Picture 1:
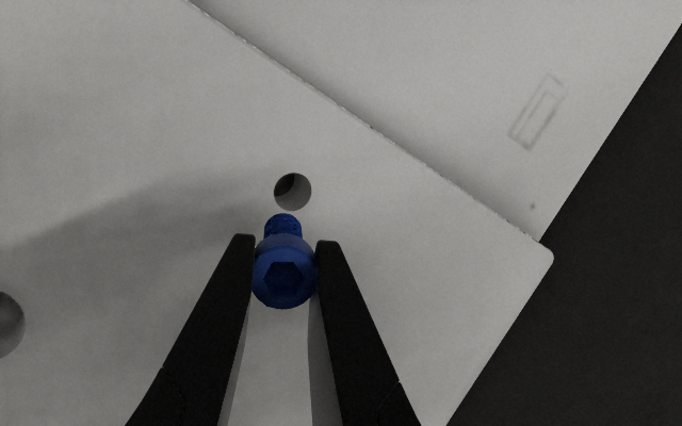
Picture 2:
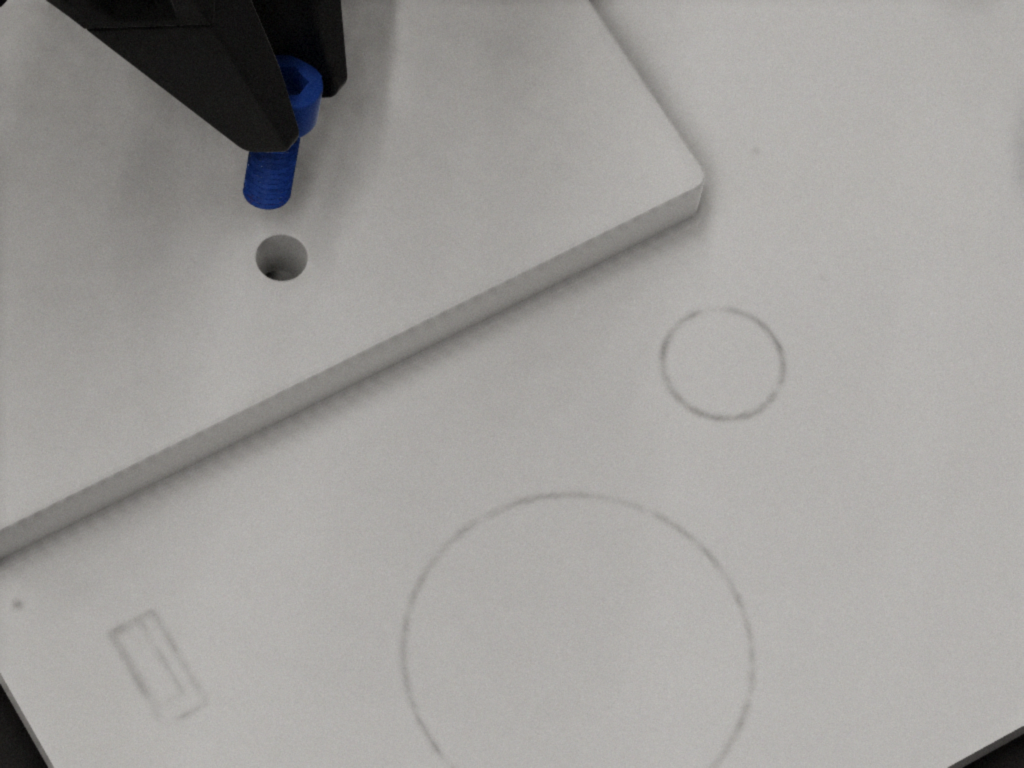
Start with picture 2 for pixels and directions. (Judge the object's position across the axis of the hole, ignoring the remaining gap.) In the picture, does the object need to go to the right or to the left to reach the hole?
It needs to go to the right.
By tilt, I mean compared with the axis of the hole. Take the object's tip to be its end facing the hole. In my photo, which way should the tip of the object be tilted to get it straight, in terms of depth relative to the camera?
Away from the camera
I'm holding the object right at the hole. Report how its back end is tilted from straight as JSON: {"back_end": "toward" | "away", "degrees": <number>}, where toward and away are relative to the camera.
{"back_end": "away", "degrees": 14.9}
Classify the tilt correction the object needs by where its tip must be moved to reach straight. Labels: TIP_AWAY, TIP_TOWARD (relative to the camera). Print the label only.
TIP_AWAY
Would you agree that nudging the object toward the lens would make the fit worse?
No
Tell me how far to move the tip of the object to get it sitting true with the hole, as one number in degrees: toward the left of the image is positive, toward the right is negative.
-3.9°
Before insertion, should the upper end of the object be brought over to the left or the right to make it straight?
left
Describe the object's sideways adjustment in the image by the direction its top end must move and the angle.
Left, 3.9°
